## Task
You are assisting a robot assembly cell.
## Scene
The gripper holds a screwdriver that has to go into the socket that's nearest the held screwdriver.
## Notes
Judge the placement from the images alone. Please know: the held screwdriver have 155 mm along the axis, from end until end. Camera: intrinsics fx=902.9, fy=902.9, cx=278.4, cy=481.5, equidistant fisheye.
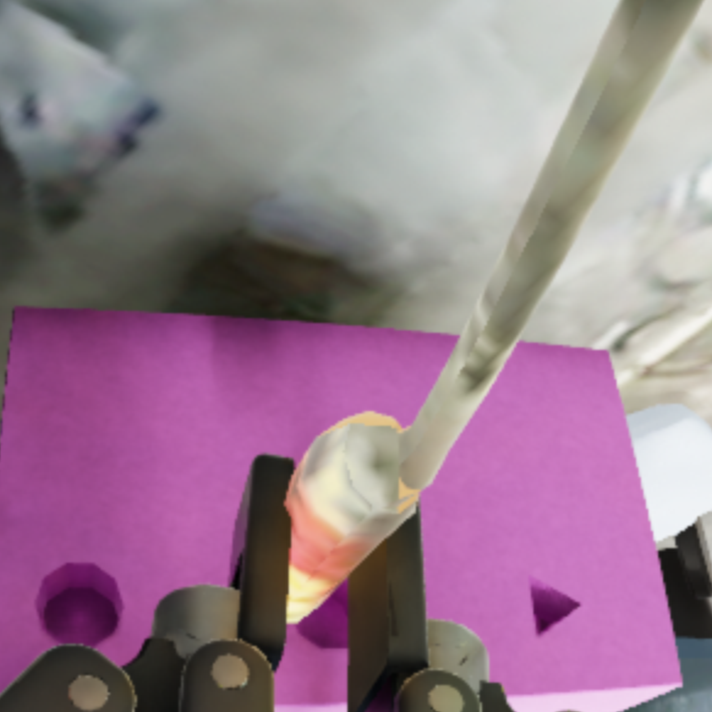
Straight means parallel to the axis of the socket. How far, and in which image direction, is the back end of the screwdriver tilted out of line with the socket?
2° to the left
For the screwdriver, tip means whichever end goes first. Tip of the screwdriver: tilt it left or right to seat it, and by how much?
Left by 2°
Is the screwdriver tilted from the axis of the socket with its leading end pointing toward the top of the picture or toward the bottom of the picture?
up
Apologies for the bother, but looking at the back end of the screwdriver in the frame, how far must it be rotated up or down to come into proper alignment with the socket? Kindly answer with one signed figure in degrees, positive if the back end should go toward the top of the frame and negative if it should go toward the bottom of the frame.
+4°
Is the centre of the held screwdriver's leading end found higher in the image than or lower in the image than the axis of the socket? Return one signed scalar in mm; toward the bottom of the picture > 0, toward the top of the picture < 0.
-0.5
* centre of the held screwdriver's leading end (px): [282, 583]
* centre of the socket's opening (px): [330, 607]
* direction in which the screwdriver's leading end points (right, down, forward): [-0.16, 0.37, 0.91]
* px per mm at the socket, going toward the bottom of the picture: 4.1
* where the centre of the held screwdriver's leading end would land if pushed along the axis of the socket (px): [271, 602]
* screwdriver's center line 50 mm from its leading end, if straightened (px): [344, 483]
